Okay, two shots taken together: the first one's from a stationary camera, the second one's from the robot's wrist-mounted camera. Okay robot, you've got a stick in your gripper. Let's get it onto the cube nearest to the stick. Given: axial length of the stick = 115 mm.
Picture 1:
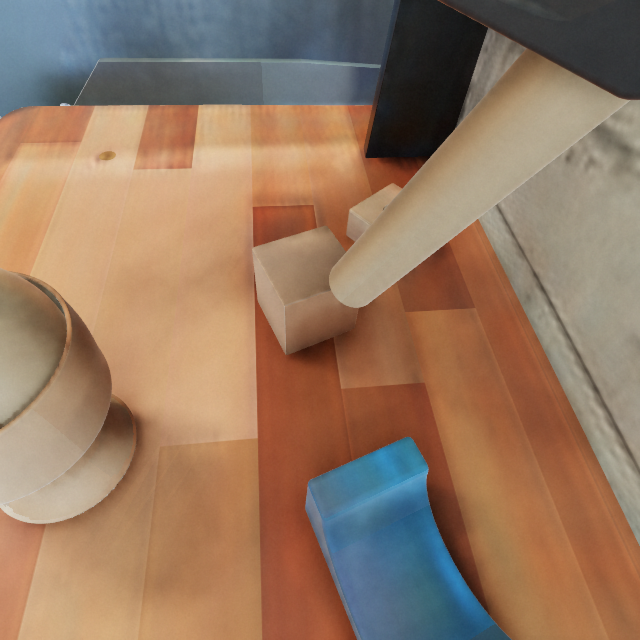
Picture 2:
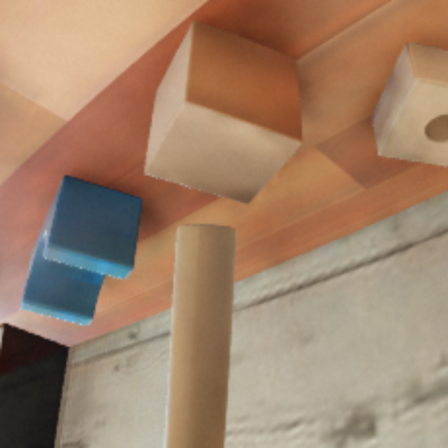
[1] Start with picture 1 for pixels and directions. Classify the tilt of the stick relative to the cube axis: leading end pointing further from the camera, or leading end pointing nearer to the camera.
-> further

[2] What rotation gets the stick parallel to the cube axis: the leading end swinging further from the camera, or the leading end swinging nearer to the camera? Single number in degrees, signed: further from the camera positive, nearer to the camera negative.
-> -14.5

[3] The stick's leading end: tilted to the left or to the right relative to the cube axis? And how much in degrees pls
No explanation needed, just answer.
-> left, 20.0°

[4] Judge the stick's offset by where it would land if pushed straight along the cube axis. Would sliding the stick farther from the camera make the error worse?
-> No
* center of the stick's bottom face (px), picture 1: (351, 284)
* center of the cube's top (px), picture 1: (307, 262)
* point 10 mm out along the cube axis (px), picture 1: (308, 240)
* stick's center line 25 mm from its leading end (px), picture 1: (394, 246)
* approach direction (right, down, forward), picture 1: [-0.05, 0.58, 0.81]
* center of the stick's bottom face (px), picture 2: (207, 228)
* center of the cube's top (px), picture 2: (220, 159)
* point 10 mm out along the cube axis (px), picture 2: (218, 193)
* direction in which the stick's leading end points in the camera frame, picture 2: [0.05, -0.99, 0.13]
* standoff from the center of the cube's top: 6.7 mm
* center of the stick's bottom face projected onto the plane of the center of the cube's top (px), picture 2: (208, 206)
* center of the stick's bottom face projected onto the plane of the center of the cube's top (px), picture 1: (349, 298)
